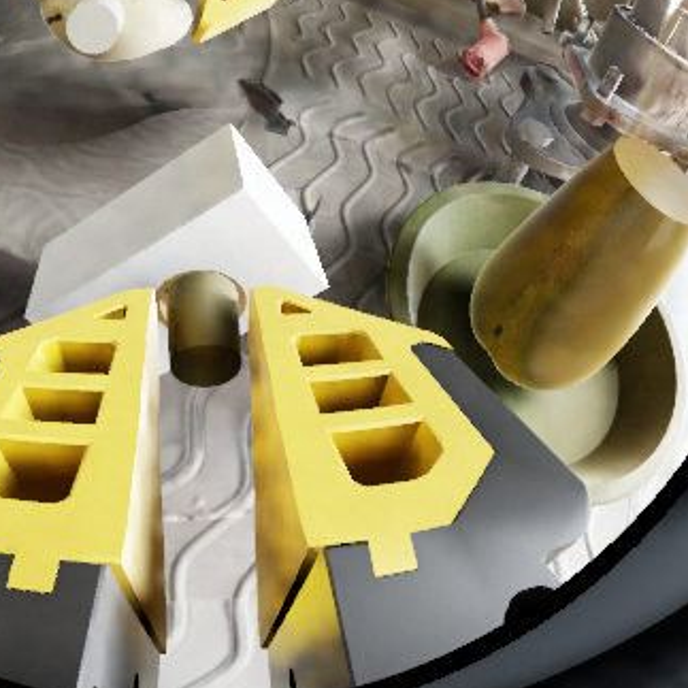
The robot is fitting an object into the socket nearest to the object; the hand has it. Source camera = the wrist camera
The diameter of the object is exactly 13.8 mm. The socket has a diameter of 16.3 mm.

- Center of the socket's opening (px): (199, 304)
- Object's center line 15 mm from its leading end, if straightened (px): (206, 354)
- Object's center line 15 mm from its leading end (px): (205, 354)
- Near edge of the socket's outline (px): (197, 275)

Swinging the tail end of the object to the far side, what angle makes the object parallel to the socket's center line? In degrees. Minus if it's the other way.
0.2

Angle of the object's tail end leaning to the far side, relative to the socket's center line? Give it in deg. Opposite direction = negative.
-0.2
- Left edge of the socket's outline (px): (160, 307)
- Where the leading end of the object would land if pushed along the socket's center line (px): (200, 282)
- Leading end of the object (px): (201, 296)

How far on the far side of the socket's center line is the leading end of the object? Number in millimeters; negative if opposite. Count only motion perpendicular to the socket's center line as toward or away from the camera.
-6.4

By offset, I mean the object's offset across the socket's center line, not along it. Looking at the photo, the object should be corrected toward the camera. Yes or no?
No
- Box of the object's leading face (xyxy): [165, 269, 237, 320]
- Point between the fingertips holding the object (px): (202, 303)
